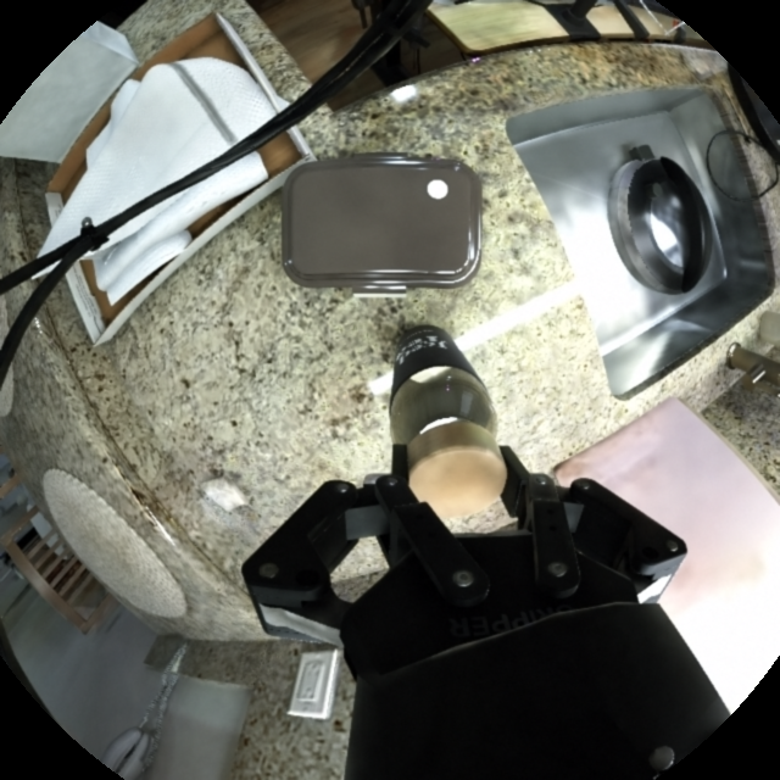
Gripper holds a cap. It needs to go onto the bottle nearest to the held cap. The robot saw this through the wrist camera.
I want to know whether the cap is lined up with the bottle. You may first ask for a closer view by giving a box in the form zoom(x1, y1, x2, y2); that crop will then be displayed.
zoom(370, 370, 520, 520)
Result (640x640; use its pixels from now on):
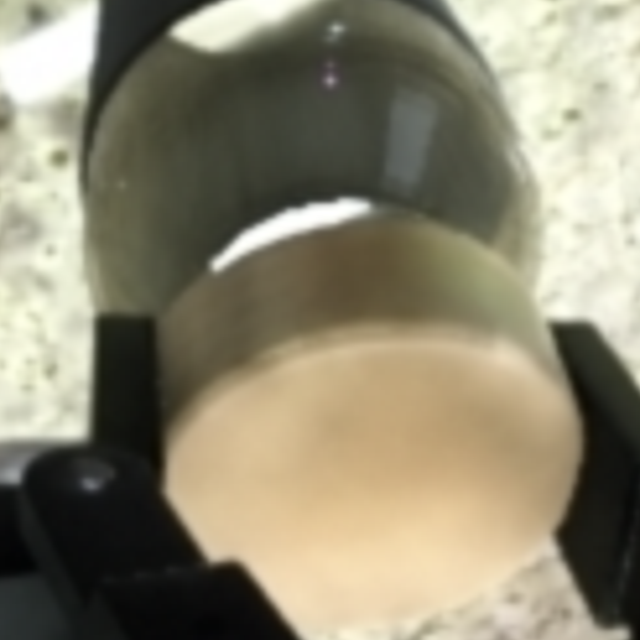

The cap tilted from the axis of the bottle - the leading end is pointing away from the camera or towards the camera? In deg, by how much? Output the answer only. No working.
towards, 9°

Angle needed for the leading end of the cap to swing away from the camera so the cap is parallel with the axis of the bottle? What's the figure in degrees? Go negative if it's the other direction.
9
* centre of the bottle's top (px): [341, 352]
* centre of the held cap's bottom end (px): [346, 376]
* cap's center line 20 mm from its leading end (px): [367, 494]
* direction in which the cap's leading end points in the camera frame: [0.03, -0.49, 0.87]
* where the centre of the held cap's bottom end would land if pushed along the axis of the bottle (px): [341, 355]
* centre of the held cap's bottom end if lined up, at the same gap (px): [346, 373]
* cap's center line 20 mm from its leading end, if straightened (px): [368, 473]
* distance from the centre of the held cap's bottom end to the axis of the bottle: 0 mm
